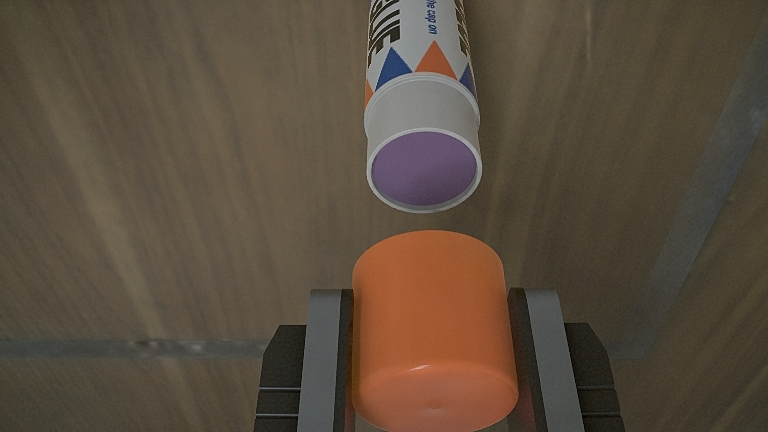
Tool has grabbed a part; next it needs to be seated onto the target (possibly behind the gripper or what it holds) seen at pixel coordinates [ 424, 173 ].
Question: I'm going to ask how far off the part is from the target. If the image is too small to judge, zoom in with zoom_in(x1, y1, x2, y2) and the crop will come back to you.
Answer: zoom_in(240, 0, 640, 400)
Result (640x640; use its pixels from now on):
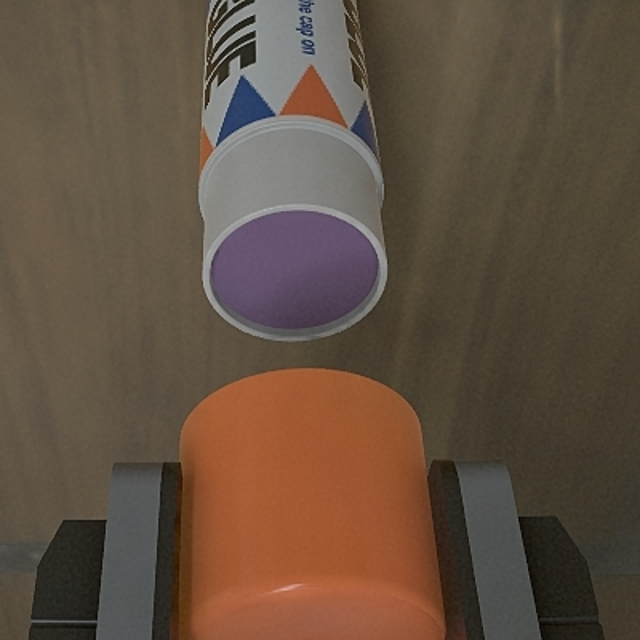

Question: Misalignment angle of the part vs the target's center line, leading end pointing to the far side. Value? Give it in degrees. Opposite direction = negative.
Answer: -3.7

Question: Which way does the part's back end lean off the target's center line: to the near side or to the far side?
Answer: Far side

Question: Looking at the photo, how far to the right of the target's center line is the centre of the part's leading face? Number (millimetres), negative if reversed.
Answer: -0.4

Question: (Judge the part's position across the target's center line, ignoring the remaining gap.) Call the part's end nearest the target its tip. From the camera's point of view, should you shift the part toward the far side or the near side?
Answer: The far side

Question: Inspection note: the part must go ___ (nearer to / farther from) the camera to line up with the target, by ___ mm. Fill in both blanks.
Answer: Farther from, 1.8 mm

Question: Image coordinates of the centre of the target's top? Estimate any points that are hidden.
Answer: (294, 278)

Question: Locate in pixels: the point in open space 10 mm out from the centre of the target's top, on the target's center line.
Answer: (297, 331)

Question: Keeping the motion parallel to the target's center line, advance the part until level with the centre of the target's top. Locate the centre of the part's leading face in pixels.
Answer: (291, 268)

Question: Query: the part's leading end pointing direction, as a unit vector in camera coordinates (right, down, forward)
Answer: [-0.01, -0.76, 0.65]

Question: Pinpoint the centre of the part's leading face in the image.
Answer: (300, 442)

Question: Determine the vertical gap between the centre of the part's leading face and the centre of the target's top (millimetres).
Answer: 29.5
